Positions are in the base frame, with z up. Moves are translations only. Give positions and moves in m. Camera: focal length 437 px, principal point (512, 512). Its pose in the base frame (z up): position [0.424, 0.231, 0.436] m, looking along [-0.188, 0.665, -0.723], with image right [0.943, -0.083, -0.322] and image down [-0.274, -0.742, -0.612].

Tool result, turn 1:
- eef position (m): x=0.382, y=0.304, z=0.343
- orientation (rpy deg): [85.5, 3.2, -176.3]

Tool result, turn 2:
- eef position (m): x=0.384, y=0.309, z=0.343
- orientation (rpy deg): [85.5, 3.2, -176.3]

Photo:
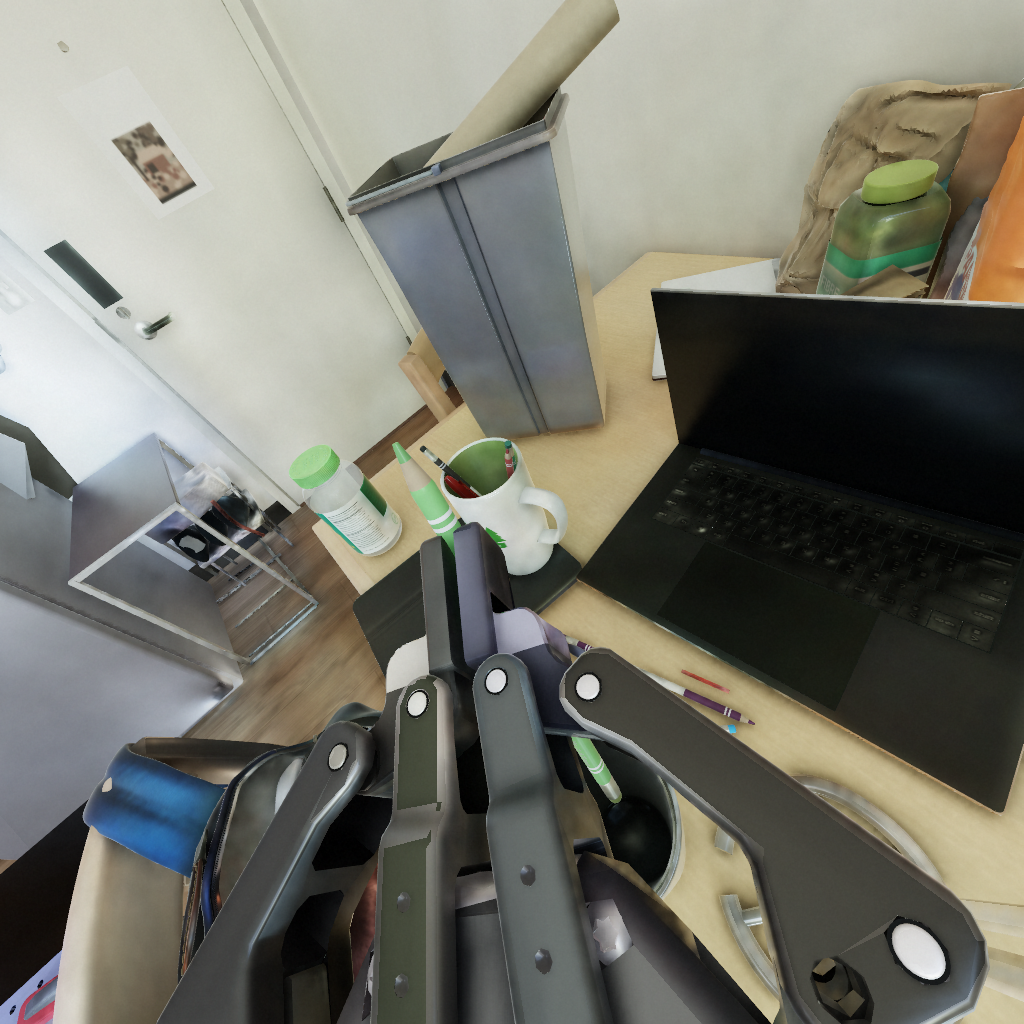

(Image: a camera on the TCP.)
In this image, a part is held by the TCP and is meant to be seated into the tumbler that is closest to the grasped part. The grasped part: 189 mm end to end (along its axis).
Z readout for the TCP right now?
0.343 m
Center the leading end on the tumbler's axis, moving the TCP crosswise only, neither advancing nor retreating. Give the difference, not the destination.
x=-0.014, y=-0.003, z=0.000
